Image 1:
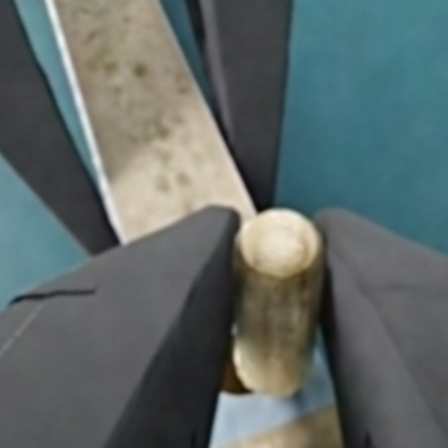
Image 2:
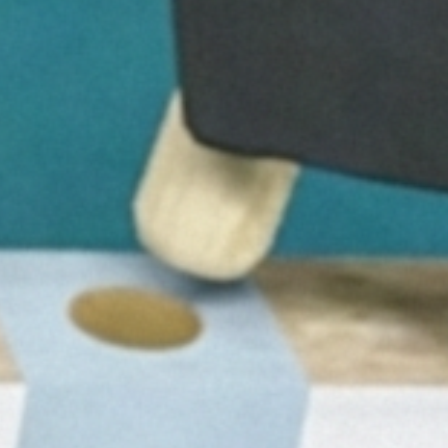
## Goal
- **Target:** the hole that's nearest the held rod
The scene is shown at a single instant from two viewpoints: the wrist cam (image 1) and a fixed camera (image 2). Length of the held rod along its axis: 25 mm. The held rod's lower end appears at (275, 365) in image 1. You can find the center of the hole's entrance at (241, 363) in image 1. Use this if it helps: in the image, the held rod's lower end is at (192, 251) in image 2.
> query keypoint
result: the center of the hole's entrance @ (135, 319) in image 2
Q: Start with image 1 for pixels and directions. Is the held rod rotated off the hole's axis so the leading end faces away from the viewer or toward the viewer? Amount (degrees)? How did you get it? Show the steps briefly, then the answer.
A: If it were straight, the held rod would be seen about 35° from end-on
It's seen about 24° from end-on
Its back end leans 35 - 24 = 11° toward the viewer, so its leading end points away from the viewer
Answer: 11° away
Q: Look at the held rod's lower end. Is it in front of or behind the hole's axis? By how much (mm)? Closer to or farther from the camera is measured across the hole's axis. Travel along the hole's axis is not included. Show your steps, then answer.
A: Image 1: leading end at (275, 365), hole at (241, 363)
Image 2: leading end at (192, 251), hole at (135, 319)
Let g be the gap along the axis, d the offset away from image 1's camera, and s the offset to the right in image 1
s ≈ 3.4 mm
In image 1 it looks -1.0 mm out along the axis: 0.58 g + 0.81 d - 0.02 s = -1.0
In image 2 it looks 4.3 mm out along the axis: 0.89 g - 0.06 d + 0.45 s = 4.3
Solving: g = 2.9 mm, d = -3.2 mm
Answer: 3.2 mm in front
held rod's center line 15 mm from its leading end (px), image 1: (277, 297)
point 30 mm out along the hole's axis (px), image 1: (203, 163)
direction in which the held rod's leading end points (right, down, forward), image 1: [-0.05, 0.68, 0.74]
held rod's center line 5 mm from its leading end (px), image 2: (220, 175)
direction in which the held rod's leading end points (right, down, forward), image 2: [-0.33, 0.87, 0.36]
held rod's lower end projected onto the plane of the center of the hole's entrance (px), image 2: (185, 296)
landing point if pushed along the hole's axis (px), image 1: (277, 382)
